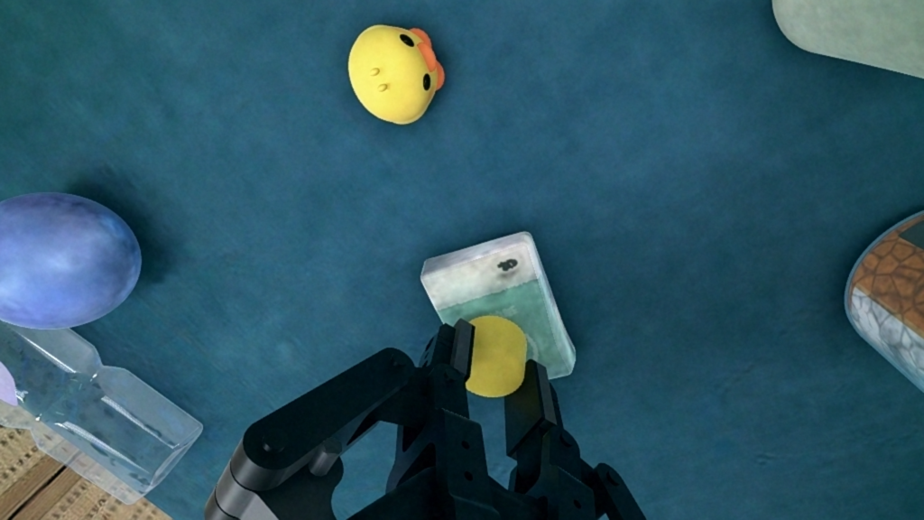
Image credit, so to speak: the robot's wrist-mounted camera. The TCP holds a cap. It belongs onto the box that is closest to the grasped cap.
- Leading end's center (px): (493, 341)
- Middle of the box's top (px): (499, 327)
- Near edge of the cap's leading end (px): (495, 315)
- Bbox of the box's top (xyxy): [418, 243, 575, 396]
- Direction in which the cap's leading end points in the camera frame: [0.17, -0.53, 0.83]
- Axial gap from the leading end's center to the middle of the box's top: 6.2 mm
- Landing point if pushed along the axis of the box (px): (494, 333)
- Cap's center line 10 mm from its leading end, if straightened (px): (491, 355)

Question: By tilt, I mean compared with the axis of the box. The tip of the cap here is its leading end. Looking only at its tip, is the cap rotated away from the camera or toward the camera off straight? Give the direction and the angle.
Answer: Toward the camera, 5°

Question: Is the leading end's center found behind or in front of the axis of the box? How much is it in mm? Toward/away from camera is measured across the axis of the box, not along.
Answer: 3.4 mm behind

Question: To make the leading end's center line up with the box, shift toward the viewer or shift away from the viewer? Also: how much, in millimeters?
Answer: 3.4 mm toward
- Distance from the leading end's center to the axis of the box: 4.1 mm
